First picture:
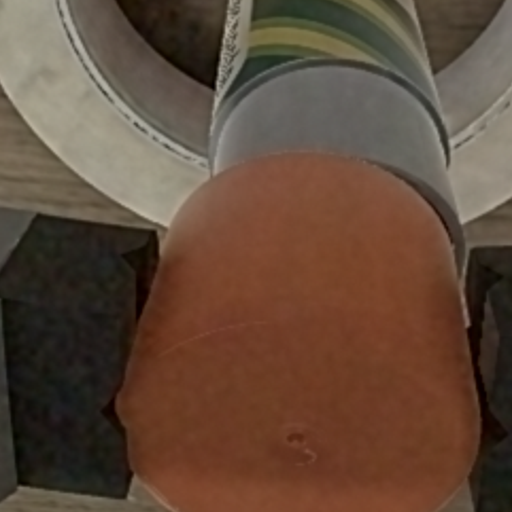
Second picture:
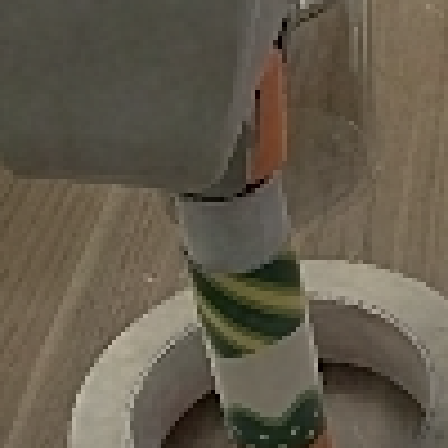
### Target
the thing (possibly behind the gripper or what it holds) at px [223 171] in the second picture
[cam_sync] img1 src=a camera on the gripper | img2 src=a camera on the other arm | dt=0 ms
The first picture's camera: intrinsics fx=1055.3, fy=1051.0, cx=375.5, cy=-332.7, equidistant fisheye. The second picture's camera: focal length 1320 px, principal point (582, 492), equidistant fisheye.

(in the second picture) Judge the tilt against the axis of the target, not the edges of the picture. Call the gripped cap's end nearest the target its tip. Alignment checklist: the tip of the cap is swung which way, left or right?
left
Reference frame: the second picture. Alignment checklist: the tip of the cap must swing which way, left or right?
right
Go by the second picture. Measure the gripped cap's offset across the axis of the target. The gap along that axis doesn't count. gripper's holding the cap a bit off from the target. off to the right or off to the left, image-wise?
to the right
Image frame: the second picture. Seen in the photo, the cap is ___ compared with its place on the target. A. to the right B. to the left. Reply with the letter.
A
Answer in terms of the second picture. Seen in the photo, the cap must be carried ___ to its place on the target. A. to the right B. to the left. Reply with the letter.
B
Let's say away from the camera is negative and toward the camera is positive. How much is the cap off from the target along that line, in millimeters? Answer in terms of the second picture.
-2.3 mm
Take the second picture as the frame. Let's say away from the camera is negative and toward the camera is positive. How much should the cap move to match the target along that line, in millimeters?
+2.3 mm
